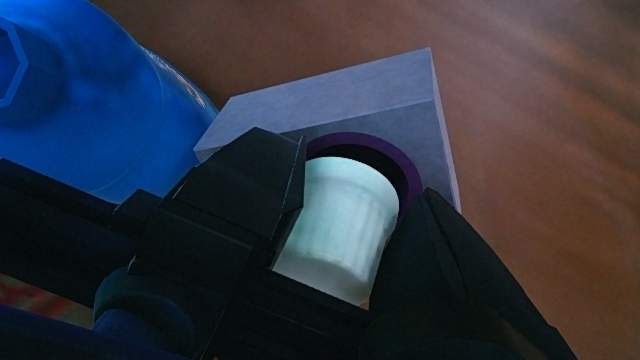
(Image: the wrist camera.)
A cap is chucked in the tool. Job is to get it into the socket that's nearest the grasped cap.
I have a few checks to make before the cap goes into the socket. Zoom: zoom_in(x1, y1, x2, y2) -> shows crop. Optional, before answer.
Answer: zoom_in(190, 10, 480, 300)
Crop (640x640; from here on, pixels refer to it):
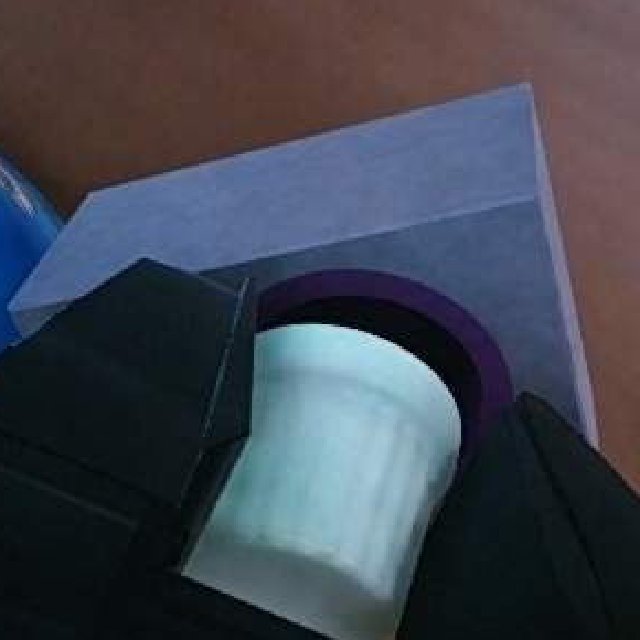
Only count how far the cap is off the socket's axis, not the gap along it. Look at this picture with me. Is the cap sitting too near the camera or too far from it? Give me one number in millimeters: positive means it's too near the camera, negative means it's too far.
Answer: +2.6 mm
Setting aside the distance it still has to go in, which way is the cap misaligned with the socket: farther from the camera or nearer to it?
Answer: Nearer
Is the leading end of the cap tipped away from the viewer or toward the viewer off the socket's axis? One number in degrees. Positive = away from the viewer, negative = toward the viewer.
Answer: -11
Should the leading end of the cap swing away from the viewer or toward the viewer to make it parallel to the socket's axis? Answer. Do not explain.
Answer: Away
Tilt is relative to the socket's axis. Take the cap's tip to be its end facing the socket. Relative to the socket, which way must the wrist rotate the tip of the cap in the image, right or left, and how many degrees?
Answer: Left, 3 degrees
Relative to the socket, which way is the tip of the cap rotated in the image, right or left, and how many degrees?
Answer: Right, 3 degrees
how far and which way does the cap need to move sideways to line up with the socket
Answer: 1.9 mm right
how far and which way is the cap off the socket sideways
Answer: 1.9 mm left
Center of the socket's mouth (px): (357, 402)
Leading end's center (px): (337, 409)
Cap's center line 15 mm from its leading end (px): (305, 527)
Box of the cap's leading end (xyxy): [218, 318, 461, 487]
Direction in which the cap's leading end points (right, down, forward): [0.24, -0.72, 0.66]
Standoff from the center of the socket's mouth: 5.2 mm
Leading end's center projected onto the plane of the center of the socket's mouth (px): (344, 380)
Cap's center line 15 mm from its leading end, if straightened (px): (317, 508)
